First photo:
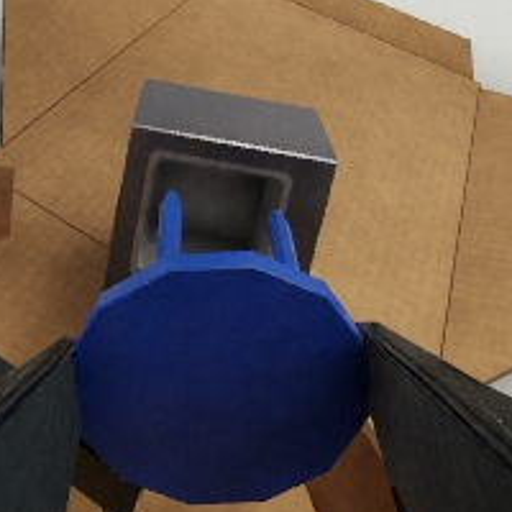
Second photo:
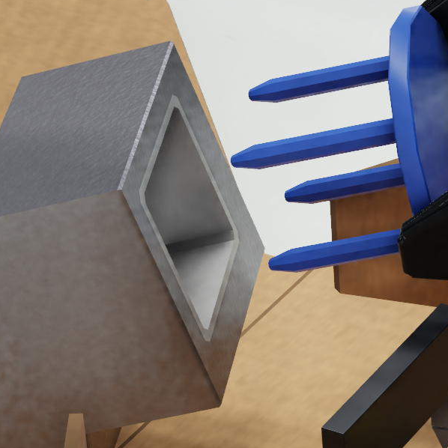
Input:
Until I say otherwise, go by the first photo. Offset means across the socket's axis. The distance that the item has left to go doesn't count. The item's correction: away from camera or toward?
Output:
Away from the camera.
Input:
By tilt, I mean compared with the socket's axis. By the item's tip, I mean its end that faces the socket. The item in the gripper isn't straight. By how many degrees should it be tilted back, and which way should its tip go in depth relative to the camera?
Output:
4°, tip away from the camera
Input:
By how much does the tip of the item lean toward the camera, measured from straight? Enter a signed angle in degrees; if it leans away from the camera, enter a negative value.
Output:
4°
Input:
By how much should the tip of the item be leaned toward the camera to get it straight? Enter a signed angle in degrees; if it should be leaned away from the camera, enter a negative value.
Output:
-4°
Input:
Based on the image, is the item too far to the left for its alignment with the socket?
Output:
No
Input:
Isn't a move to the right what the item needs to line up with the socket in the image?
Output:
No
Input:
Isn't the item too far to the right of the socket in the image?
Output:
Yes
